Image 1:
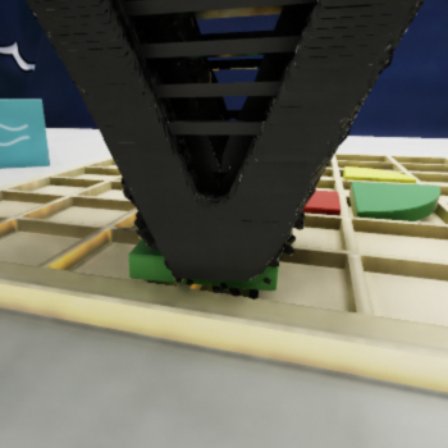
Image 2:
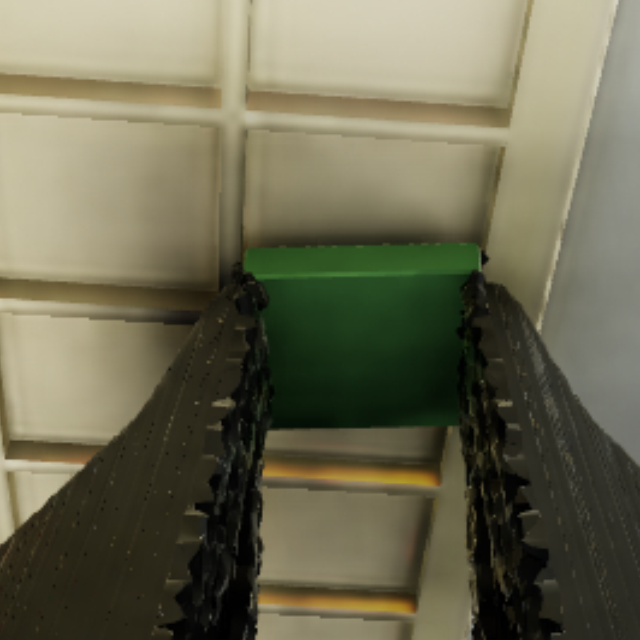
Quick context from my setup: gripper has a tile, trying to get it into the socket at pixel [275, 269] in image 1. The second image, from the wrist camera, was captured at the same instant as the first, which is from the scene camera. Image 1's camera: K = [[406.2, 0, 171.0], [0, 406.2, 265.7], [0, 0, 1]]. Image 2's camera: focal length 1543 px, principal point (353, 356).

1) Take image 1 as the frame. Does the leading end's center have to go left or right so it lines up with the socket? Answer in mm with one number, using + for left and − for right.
-12.9
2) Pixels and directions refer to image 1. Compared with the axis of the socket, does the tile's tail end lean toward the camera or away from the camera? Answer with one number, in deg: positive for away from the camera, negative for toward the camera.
-1
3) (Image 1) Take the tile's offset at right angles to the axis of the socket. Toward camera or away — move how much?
0.9 mm toward the camera.
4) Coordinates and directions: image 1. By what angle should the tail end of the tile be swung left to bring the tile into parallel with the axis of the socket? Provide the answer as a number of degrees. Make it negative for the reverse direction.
0
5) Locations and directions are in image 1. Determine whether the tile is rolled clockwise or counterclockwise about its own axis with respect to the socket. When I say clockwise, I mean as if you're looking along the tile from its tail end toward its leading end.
counterclockwise
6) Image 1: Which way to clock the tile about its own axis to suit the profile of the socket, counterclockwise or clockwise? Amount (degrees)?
clockwise, 6°
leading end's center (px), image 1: (210, 257)
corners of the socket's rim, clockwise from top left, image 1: (221, 240), (348, 254), (357, 313), (187, 288)
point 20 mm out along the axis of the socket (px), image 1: (286, 165)
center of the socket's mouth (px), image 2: (364, 234)
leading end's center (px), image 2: (365, 325)
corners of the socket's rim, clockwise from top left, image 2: (242, 126), (506, 146), (472, 330), (237, 314)
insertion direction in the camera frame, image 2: [0.03, -0.73, 0.69]
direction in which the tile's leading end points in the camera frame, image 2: [0.00, -0.73, 0.68]
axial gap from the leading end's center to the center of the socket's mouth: 1.4 mm
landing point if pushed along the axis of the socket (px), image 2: (365, 317)
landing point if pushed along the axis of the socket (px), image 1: (210, 263)
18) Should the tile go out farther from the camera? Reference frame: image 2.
No
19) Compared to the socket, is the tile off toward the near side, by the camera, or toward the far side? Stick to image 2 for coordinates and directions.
Toward the far side, 12.9 mm.
